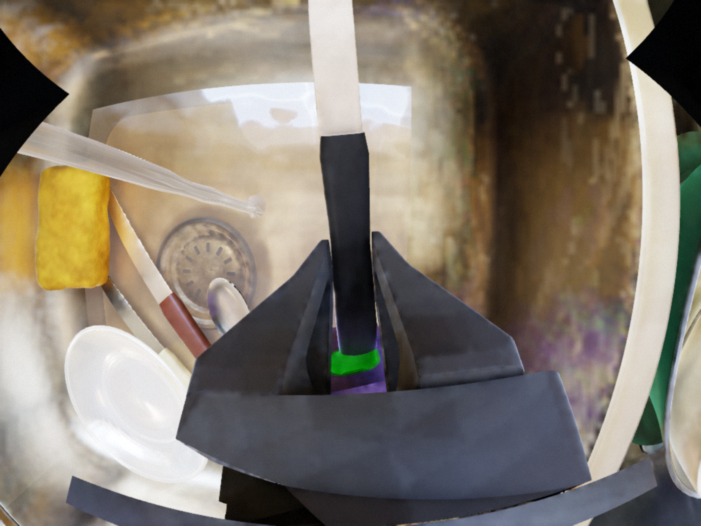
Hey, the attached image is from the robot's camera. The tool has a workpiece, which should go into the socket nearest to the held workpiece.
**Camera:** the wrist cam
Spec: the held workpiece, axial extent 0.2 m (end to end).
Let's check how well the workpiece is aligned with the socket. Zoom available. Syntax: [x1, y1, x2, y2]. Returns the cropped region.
[270, 210, 470, 410]
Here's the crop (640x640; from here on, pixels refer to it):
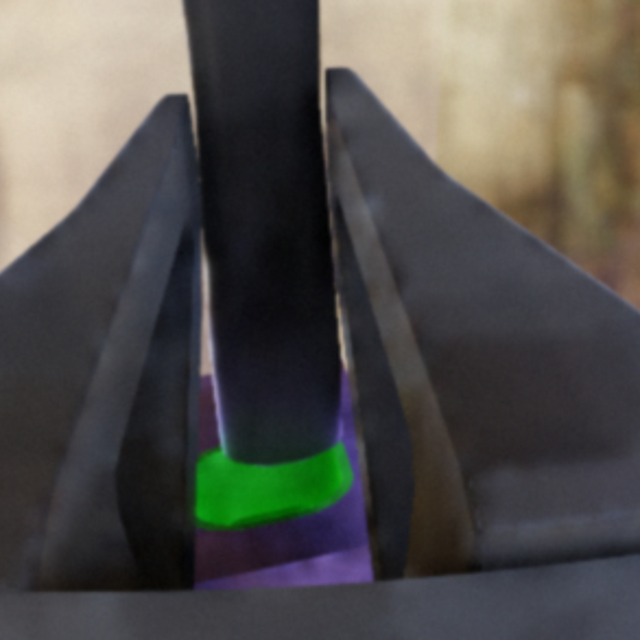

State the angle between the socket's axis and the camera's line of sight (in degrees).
45

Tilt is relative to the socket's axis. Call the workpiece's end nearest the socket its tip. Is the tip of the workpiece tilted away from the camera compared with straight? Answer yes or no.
yes

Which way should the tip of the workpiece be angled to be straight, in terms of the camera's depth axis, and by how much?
Toward the camera, 2°

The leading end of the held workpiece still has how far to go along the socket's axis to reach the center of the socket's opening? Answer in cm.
0.18 cm

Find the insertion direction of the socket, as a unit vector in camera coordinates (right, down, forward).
[0.15, 0.86, 0.48]

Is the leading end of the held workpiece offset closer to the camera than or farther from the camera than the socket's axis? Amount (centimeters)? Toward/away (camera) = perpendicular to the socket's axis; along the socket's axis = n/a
0.32 cm farther

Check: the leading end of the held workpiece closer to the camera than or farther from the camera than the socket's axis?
farther

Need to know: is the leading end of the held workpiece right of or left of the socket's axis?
right

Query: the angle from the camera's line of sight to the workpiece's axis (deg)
44

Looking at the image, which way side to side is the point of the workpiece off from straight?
Left

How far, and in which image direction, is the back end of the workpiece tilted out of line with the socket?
5° to the right

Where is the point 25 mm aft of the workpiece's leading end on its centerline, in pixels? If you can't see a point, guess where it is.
(272, 314)

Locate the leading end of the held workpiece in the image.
(281, 450)

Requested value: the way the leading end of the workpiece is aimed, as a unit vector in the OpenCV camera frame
[0.06, 0.86, 0.51]

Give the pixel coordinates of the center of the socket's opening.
(263, 478)

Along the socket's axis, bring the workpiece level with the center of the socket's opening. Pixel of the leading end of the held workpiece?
(283, 459)

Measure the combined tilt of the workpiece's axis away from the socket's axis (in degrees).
5
